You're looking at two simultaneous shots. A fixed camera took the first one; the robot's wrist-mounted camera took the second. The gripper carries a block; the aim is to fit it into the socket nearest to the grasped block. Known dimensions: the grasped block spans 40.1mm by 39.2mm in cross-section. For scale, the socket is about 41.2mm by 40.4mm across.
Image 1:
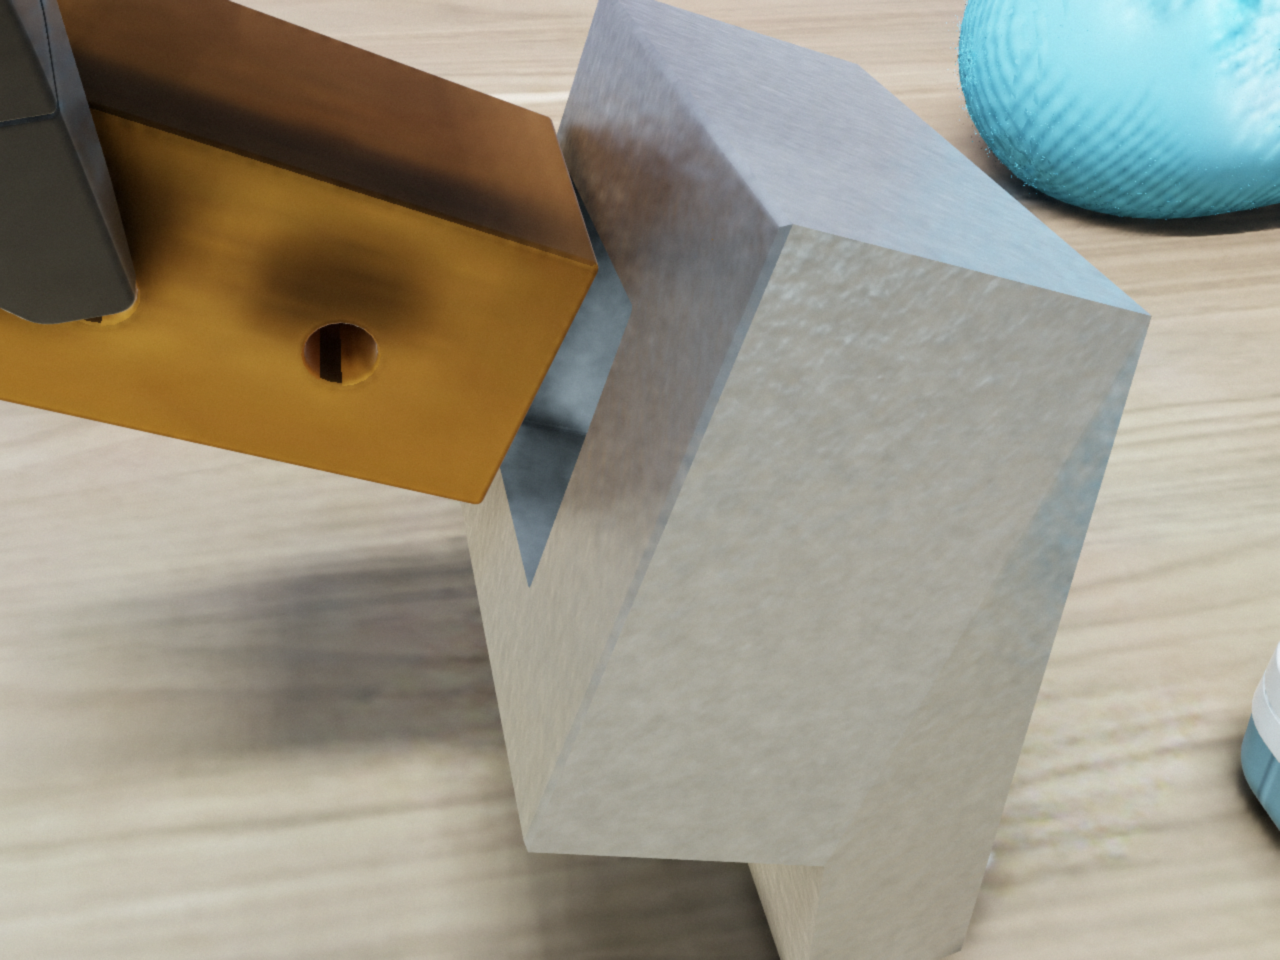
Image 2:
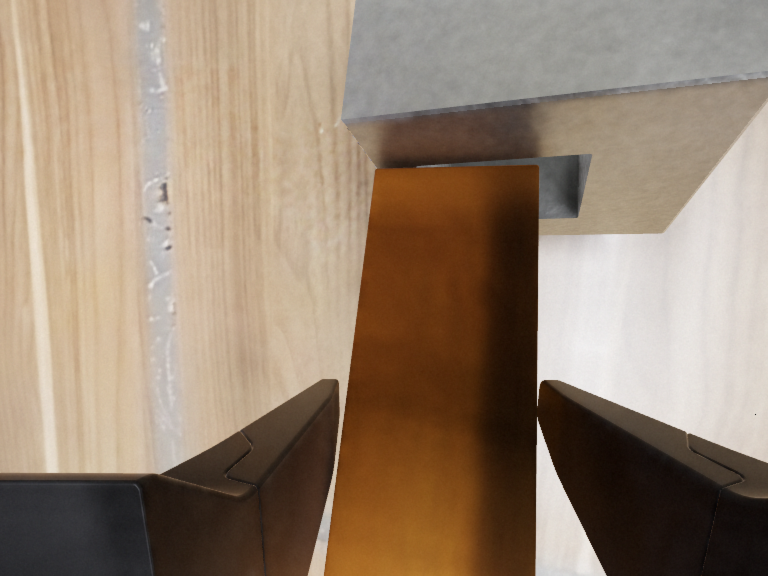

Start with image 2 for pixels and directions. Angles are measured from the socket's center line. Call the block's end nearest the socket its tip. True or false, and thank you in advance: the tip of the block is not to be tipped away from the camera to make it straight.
True

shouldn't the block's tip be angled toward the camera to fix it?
yes

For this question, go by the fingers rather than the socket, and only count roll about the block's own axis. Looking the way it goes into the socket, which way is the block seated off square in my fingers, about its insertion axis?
Counterclockwise

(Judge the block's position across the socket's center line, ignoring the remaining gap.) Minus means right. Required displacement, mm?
-12.8 mm

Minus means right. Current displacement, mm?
12.8 mm

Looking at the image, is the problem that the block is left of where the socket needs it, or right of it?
It's left of it.

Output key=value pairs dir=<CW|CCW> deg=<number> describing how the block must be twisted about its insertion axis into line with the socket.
dir=CCW deg=6

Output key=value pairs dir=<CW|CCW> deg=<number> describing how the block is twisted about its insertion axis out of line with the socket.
dir=CW deg=6
